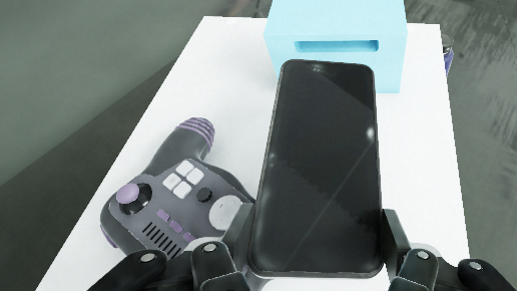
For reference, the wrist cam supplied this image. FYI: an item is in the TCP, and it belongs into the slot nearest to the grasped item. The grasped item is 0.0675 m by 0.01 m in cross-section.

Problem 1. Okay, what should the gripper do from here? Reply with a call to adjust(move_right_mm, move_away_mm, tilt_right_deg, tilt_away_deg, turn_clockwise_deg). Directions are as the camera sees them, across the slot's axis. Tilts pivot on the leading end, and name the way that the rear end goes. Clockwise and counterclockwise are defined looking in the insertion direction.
adjust(5.2, 12.6, -1, -1, -8)
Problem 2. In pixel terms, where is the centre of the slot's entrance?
[336, 46]
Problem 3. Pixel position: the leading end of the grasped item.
[328, 64]
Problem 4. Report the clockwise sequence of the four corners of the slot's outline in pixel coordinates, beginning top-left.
[293, 41], [378, 40], [378, 51], [296, 52]
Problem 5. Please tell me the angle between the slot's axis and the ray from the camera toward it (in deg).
44°
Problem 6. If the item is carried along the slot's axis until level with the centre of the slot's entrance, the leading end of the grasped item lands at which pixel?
[331, 34]
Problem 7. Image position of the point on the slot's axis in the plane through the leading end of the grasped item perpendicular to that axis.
[334, 76]
